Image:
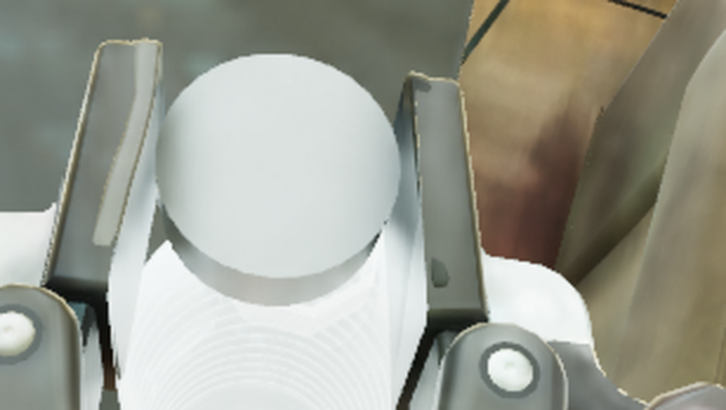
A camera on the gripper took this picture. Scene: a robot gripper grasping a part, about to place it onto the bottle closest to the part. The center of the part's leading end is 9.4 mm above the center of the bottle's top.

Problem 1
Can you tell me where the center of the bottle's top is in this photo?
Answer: [300, 234]

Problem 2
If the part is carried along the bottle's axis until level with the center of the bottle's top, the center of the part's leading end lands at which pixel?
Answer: [269, 228]

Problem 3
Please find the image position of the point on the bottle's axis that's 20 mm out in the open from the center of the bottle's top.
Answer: [314, 168]

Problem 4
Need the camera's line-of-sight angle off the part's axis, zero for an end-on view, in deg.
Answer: 22.8°

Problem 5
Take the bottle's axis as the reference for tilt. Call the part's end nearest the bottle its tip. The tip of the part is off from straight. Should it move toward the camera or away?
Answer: toward

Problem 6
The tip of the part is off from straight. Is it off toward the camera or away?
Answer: away

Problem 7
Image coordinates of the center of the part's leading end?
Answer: [273, 198]

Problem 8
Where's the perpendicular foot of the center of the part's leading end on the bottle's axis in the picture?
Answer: [306, 205]

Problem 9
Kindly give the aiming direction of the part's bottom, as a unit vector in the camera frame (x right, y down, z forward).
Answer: [-0.14, 0.35, 0.93]

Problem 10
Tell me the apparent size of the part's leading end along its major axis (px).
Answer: 225 px

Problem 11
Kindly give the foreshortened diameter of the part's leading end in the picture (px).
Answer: 205 px

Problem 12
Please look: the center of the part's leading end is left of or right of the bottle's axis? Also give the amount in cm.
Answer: left, 0.4 cm

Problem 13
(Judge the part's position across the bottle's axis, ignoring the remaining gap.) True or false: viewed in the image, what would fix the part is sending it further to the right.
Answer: True

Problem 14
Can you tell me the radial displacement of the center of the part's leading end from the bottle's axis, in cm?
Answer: 0.4 cm
